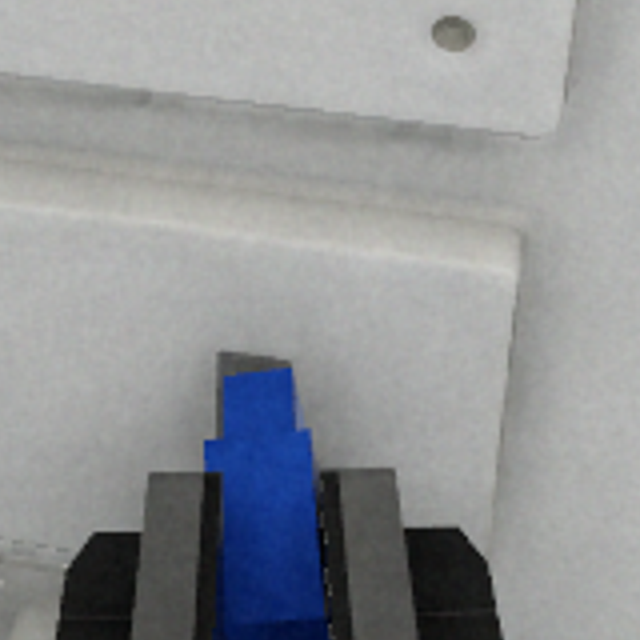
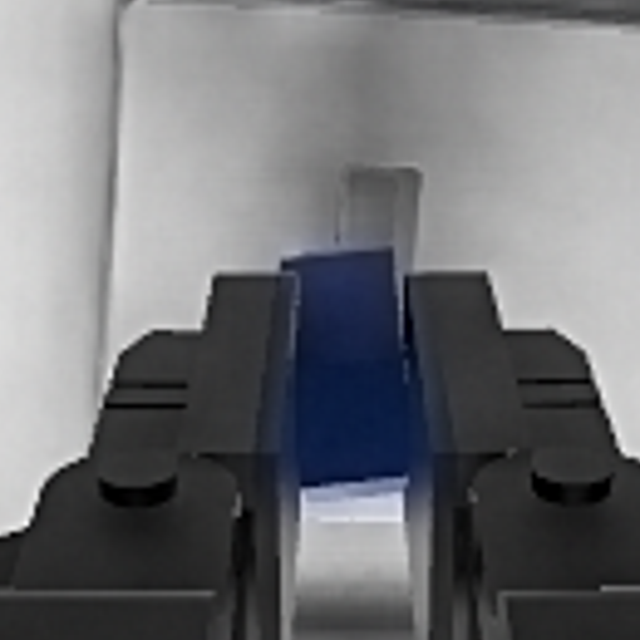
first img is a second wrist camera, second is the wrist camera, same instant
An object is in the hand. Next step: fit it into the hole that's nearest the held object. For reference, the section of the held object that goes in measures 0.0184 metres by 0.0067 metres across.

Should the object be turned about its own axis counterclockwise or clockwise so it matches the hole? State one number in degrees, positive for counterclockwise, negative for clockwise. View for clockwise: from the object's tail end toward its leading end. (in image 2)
-11
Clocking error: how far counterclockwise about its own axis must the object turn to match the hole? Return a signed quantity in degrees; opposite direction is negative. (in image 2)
-11
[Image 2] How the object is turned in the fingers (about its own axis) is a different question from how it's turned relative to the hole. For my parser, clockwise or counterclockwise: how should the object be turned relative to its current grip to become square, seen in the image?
clockwise
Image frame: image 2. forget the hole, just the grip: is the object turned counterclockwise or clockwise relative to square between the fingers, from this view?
counterclockwise
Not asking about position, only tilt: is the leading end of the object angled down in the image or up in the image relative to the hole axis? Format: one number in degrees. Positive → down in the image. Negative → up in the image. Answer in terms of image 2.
1
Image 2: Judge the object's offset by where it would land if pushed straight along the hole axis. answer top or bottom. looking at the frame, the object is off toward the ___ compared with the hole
bottom
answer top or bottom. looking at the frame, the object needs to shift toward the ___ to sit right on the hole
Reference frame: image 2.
top
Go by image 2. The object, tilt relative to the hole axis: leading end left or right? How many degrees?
right, 10°
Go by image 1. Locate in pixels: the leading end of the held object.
[274, 439]
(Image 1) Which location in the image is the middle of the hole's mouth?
[252, 425]
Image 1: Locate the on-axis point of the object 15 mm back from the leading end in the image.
[277, 561]
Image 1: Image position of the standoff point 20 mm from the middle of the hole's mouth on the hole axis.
[218, 577]
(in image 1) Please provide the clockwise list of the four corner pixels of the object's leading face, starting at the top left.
[223, 375], [292, 367], [323, 501], [256, 508]
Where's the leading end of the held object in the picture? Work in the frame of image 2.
[350, 347]
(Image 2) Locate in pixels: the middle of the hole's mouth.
[375, 268]
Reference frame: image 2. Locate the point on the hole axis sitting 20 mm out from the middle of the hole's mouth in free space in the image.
[420, 316]
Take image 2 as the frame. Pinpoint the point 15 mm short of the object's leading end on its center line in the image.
[351, 388]
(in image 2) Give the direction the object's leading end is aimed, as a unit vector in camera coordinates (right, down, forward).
[0.02, -0.16, 0.99]
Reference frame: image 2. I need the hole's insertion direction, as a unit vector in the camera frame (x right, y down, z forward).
[-0.15, -0.17, 0.97]
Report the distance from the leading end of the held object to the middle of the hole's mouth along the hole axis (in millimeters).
7 mm
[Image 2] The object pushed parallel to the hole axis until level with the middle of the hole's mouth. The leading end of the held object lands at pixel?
[337, 329]
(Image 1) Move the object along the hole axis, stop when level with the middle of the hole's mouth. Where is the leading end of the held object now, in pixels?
[284, 388]
